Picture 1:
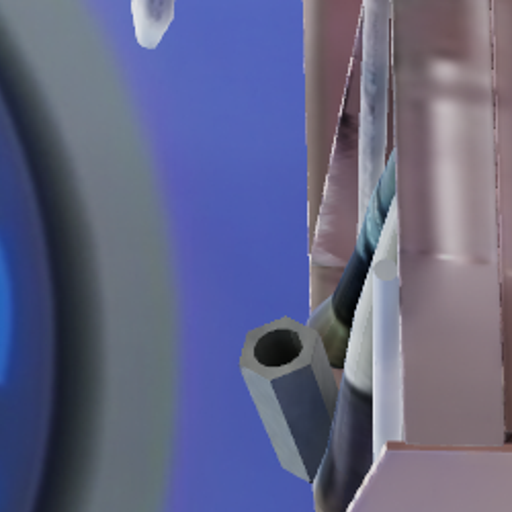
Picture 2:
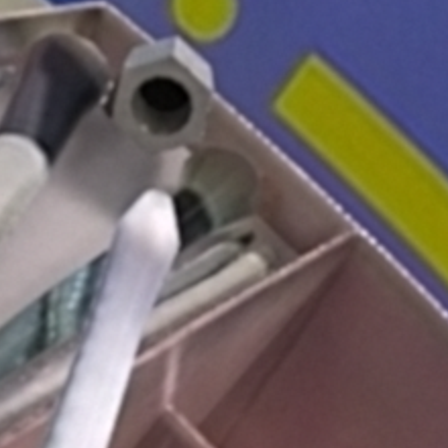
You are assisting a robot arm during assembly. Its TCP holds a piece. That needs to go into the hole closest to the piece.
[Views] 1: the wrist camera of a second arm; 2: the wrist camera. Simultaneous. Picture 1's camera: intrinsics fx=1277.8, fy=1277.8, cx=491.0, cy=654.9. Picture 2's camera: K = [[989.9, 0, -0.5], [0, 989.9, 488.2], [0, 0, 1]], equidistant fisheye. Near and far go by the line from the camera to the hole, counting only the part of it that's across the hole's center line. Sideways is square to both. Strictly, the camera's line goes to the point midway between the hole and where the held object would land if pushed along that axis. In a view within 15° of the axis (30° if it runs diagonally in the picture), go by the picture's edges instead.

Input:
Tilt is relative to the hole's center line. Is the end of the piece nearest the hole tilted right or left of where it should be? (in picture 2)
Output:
right
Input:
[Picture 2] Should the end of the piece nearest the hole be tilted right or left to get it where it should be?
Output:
left
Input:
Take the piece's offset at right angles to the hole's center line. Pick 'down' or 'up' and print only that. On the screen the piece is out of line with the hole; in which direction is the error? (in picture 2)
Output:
up
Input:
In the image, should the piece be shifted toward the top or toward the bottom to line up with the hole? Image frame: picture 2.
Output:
Toward the bottom
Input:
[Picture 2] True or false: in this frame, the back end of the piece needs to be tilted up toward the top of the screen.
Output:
True
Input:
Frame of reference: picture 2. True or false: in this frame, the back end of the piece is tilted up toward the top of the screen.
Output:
False
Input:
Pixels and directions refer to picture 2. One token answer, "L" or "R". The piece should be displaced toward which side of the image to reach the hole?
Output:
L
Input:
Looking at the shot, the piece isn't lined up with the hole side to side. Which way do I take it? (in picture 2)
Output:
Left
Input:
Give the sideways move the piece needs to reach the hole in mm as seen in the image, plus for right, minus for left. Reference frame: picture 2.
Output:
-2 mm
